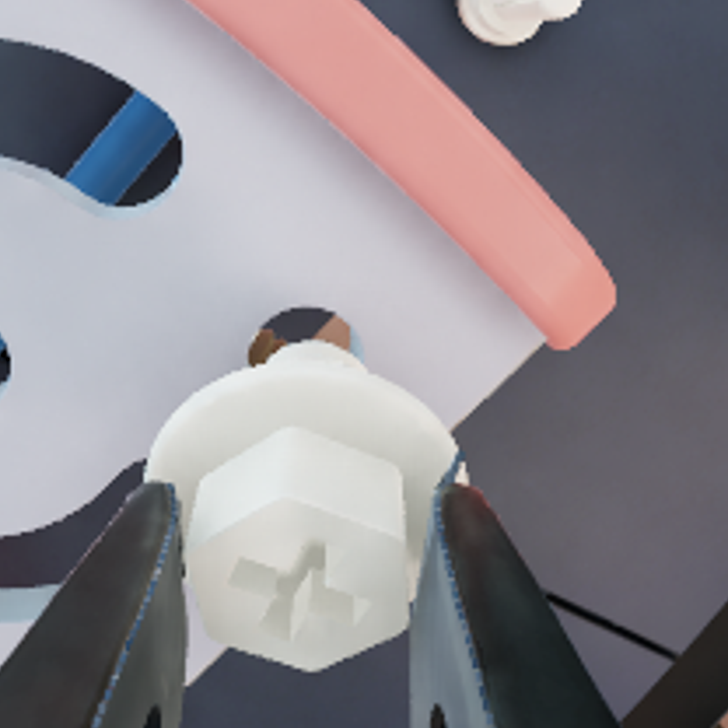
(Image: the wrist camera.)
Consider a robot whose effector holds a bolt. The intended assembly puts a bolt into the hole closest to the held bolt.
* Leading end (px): [311, 381]
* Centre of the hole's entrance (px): [305, 362]
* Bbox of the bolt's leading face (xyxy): [261, 336, 362, 424]
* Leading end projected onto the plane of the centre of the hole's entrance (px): [306, 364]

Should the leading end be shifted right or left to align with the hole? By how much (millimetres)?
0.0 mm

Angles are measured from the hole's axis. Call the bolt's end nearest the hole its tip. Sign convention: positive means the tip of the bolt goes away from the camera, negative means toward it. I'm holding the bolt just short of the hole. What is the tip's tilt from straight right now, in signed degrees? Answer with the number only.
-6

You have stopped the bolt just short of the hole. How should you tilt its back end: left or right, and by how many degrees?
Right, 11°

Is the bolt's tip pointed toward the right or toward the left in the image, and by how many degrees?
Toward the right, 11°
